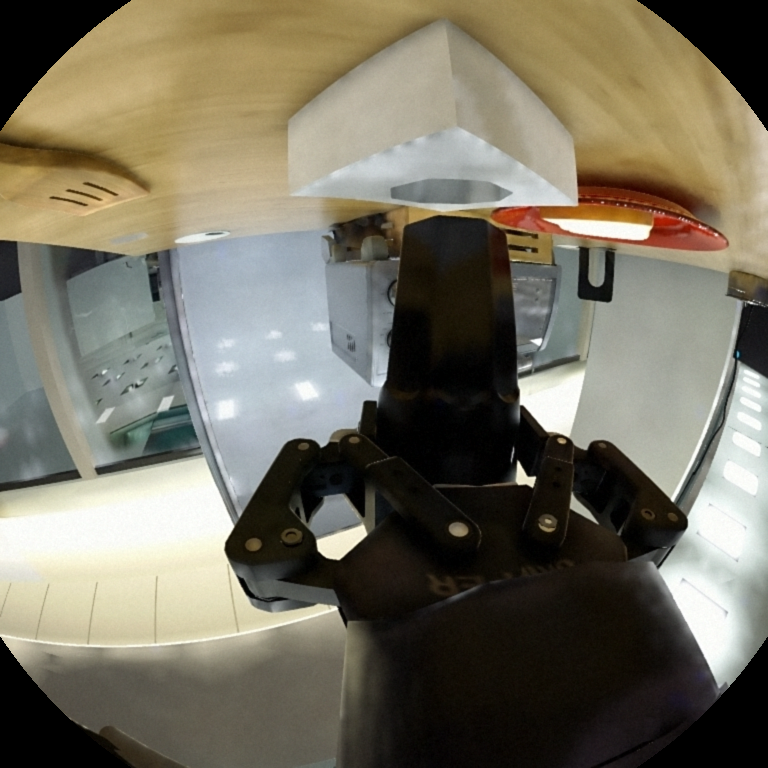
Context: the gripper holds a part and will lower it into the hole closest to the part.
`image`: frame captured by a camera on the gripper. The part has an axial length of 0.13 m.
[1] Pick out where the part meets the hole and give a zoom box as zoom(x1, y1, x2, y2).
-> zoom(230, 110, 670, 550)
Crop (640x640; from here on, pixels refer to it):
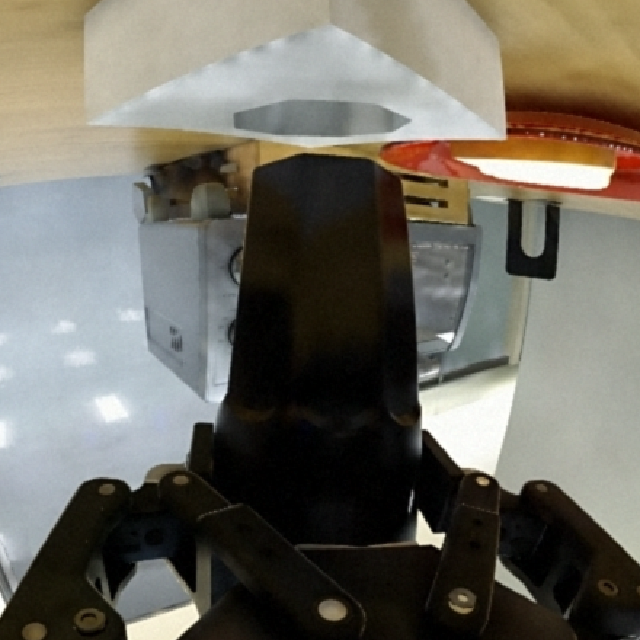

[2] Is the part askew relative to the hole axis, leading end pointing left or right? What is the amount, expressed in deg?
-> 0°

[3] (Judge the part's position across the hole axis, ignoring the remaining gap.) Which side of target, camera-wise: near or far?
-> Far.

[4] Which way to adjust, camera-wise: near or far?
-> Near.

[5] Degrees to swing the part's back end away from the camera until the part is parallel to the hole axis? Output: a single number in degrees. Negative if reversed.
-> 16

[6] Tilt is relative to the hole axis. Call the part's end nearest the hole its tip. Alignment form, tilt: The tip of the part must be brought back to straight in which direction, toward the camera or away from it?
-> The tip must be brought back 16° toward the camera.
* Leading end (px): (324, 180)
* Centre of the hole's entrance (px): (319, 121)
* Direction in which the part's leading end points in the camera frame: [0.03, -0.99, -0.12]
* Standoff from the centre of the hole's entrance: 19.6 mm
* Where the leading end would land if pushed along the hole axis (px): (322, 127)
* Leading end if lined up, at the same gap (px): (321, 178)
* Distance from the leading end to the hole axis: 9.6 mm
